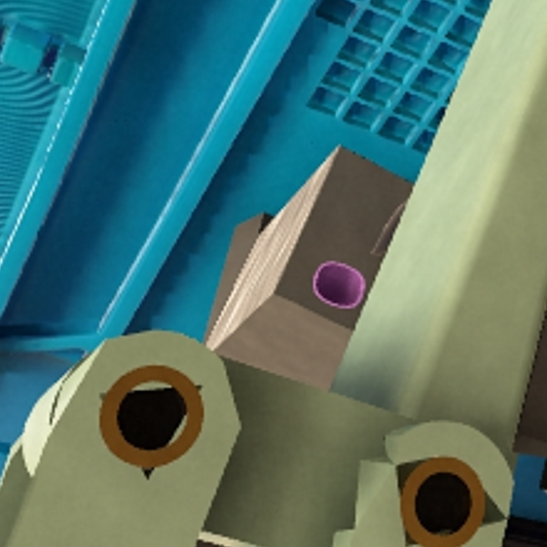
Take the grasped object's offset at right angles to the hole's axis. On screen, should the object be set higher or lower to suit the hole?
higher
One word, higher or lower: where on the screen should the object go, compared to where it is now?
higher
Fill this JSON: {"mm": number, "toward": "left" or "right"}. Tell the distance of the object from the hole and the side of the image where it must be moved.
{"mm": 5.0, "toward": "right"}
